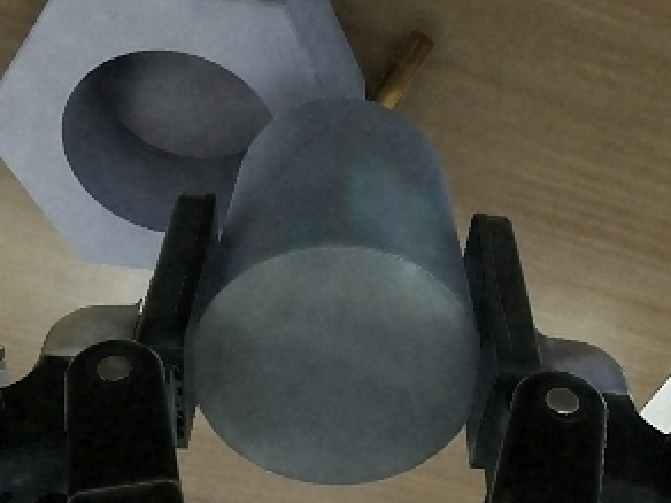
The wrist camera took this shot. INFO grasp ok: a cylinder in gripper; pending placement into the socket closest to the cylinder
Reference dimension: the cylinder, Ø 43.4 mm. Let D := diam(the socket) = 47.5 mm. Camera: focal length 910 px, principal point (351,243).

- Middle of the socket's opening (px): (172,149)
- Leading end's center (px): (341,196)
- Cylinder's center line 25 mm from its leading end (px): (340,254)
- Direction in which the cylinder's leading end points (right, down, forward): [0.00, -0.47, 0.88]
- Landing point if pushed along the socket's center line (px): (343,162)
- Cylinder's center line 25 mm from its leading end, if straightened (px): (338,276)
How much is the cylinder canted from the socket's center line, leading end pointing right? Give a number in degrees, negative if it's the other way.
2
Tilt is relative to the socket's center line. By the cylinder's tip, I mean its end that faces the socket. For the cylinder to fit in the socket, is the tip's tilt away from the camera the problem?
Yes
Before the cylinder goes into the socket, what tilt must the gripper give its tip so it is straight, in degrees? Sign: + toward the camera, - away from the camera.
+11°
